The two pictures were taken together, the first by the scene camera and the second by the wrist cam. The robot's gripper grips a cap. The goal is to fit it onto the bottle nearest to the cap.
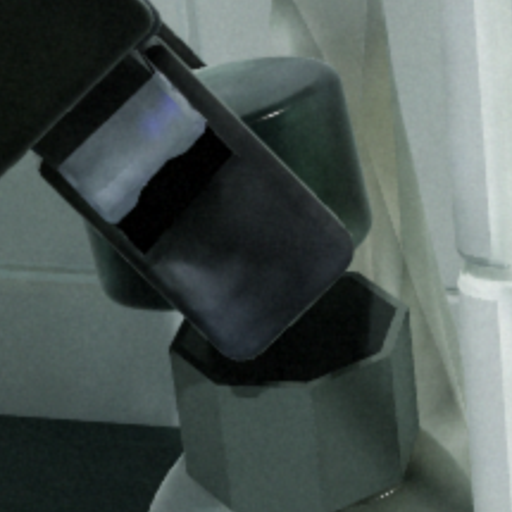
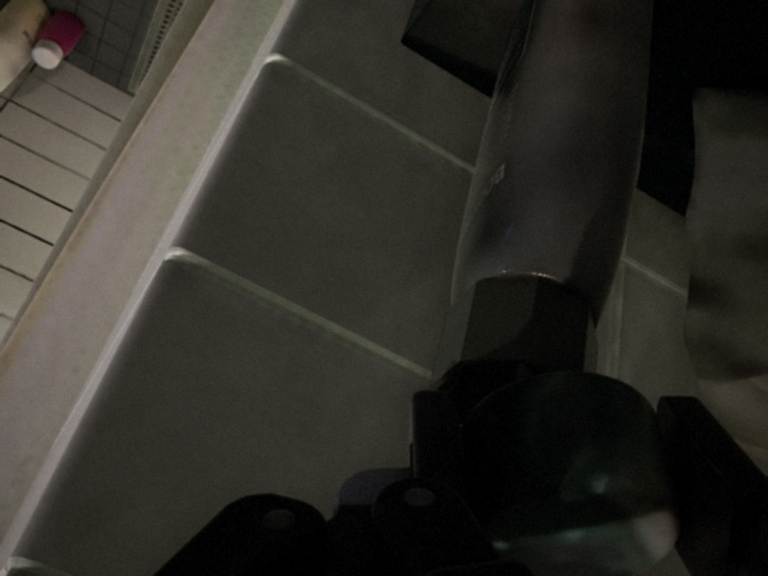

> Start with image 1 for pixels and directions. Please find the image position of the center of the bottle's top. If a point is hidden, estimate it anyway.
(288, 325)

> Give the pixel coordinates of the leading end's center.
(238, 265)

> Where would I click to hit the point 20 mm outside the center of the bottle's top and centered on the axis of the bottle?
(273, 189)

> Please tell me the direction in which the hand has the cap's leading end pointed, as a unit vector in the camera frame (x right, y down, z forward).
[0.22, 0.92, 0.31]

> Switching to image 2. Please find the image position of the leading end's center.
(555, 427)

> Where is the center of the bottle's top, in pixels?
(510, 405)

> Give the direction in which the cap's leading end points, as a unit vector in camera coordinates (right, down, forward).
[0.00, -0.72, 0.69]

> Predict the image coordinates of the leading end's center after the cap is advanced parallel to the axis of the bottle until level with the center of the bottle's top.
(558, 402)

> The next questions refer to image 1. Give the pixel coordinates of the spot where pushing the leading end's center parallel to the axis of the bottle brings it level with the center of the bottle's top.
(242, 301)

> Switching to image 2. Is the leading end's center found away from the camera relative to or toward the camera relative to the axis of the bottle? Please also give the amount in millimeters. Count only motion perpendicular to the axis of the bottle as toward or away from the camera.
3.8 mm toward

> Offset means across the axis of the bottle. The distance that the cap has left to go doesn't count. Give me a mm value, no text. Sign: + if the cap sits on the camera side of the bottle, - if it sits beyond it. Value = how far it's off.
3.8

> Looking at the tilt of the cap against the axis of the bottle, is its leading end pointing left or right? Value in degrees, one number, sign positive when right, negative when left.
-13

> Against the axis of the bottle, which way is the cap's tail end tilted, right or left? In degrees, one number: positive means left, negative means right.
-13

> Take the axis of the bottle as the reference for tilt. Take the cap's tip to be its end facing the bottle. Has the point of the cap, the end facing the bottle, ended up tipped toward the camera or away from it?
Away from it

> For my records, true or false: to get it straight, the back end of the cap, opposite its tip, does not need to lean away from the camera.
False

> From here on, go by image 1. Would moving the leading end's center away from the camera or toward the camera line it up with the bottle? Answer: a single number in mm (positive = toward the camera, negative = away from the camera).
7.7

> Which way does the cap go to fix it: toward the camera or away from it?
Toward the camera, 7.7 mm.
